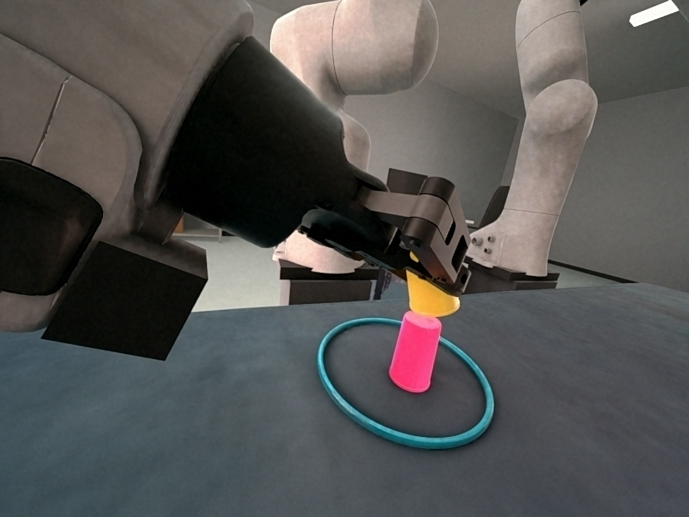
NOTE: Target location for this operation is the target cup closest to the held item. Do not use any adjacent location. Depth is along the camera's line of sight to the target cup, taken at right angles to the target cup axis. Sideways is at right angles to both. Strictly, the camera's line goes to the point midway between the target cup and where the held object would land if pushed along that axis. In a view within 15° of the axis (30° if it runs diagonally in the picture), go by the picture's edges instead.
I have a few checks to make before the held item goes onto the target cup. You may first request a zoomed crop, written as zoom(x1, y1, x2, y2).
zoom(390, 260, 490, 360)
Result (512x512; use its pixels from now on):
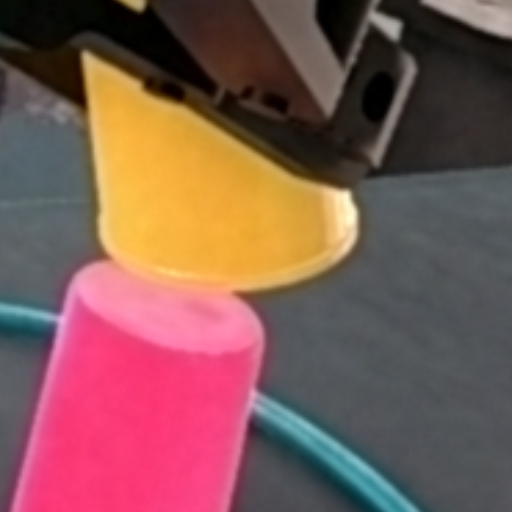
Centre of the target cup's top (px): (167, 299)
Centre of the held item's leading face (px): (224, 226)
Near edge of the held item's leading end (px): (216, 291)
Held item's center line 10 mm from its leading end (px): (217, 168)
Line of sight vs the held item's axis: 60°
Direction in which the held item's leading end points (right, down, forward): [0.20, 0.94, 0.28]
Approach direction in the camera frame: [-0.13, 0.96, 0.26]
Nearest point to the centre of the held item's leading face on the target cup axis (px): (181, 241)
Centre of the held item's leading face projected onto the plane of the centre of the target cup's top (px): (210, 282)
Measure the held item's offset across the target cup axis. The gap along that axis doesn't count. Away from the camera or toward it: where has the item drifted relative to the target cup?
Away from it
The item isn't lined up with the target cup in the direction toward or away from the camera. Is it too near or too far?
Too far
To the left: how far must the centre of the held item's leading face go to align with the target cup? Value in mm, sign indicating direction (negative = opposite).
5
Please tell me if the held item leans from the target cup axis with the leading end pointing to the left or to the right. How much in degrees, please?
17° right
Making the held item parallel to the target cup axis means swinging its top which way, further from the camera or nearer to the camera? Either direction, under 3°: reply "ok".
Further
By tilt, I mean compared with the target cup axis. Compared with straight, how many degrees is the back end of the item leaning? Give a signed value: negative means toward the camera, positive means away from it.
-9°
